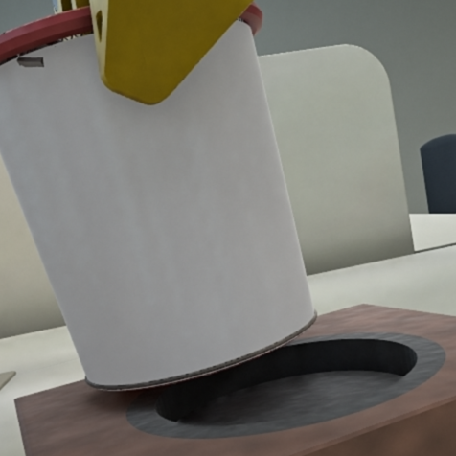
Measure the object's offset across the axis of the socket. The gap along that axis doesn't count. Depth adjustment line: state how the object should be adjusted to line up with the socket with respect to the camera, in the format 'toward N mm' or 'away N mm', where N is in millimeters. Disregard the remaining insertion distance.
toward 26.9 mm

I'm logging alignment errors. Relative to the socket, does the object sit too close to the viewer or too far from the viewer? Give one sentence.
It sits too far from the viewer.

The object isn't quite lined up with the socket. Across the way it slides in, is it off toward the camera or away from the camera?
away

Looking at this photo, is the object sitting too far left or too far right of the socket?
It's sitting too far left.

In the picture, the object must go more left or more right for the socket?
More right

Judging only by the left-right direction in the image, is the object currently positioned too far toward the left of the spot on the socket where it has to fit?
Yes

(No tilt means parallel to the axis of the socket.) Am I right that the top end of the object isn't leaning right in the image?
Yes

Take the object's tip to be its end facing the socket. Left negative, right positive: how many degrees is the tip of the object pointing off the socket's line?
4°
